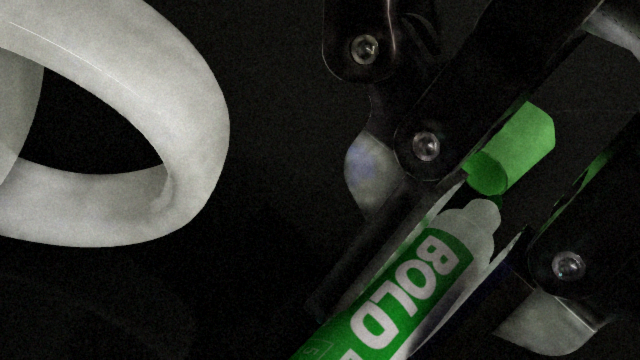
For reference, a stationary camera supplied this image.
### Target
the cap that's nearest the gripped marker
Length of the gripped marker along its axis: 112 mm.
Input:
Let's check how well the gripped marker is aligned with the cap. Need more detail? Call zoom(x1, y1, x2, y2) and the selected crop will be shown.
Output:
zoom(410, 100, 590, 280)
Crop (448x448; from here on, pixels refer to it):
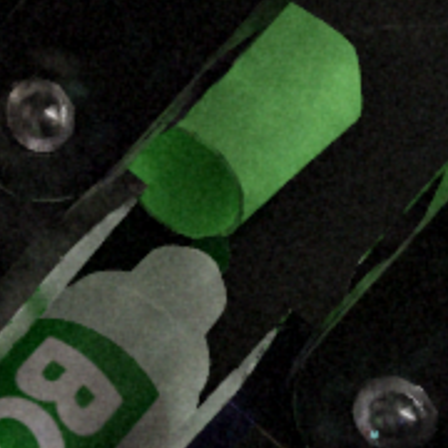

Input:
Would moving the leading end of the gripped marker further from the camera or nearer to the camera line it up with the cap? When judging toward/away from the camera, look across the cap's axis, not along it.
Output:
further

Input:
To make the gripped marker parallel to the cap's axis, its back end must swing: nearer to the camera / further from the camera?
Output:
further
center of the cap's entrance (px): [180, 182]
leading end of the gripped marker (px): [222, 241]
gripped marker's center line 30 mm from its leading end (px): [79, 402]
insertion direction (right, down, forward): [0.65, -0.56, 0.51]
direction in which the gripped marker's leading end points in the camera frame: [0.61, -0.47, 0.64]
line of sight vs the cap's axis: 49 deg
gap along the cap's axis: 5 mm
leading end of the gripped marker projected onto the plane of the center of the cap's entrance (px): [249, 211]
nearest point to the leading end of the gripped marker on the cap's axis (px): [153, 211]
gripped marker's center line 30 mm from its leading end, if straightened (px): [56, 426]
